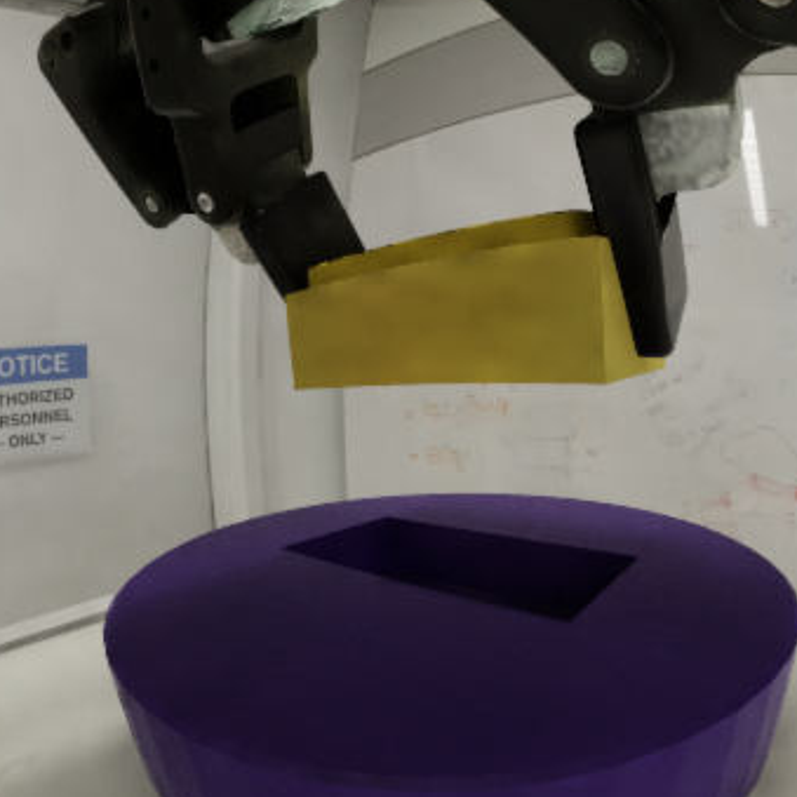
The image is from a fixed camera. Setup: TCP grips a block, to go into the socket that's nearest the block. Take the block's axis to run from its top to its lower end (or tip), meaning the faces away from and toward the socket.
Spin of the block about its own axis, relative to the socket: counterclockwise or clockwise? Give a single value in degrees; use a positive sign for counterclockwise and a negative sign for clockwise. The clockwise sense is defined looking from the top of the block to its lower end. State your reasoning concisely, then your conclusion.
Across its lower end, its midline runs from [351, 379] to [641, 374]
Matched to the socket, that would run from [350, 379] to [641, 374]
So it's rolled about 1° clockwise
=> -1
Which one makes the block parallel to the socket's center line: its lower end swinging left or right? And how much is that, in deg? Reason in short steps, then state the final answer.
Lower end at [470, 374]
20 mm back along its center line: [463, 265]
If it were straight, that would be at [471, 267]
The difference has a component of 8.0 px left
At about 5.54 px/mm, that's 8.0 / 5.54 = 1.4 mm
Its top leans asin(1.4 / 20) = 4° that way, so its lower end points right
=> 4 degrees left
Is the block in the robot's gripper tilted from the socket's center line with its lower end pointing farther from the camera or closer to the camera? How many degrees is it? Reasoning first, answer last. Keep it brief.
If it were straight, the block would be seen about 92° from end-on
It's seen about 86° from end-on
Its top leans 92 - 86 = 6° closer to the camera, so its lower end points farther from the camera
=> 6 degrees farther
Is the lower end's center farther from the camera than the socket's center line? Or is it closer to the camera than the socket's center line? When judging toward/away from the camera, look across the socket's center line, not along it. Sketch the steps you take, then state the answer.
Lower end at [470, 374], socket at [450, 554]
Gap along the axis ≈ 34.9 mm
Pushed straight in, it lands at [471, 558]
Its miss has a component of 5.0 px closer to the camera
Scale that way ≈ 1.55 px/mm
Offset = 5.0 / 1.55 = 3.2 mm
=> closer
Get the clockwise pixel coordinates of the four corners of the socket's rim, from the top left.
[279, 548], [387, 516], [639, 556], [569, 622]
